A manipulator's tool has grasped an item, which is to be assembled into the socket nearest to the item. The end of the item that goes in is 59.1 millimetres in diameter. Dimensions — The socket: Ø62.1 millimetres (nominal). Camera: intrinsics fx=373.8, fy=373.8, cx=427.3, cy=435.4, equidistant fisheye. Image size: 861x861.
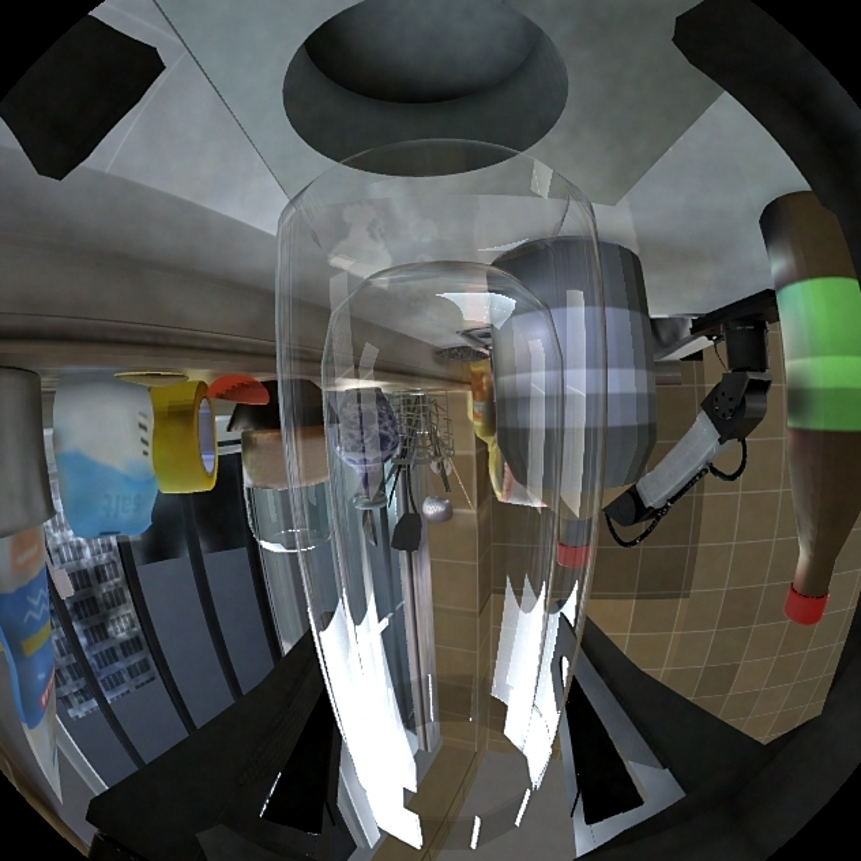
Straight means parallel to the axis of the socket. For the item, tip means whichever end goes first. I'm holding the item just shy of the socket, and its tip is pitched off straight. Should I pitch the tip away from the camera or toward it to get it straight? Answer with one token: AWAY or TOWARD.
AWAY

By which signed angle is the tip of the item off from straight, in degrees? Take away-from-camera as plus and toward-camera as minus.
-5°

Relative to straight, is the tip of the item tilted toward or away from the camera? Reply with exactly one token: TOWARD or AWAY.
TOWARD

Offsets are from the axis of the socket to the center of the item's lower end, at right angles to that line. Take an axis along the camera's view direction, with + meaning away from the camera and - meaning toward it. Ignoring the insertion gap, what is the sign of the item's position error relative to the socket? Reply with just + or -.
+

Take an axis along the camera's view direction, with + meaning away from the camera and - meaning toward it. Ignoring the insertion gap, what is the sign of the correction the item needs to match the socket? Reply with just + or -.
-

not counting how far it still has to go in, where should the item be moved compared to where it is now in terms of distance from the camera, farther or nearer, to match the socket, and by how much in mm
nearer, 2.7 mm
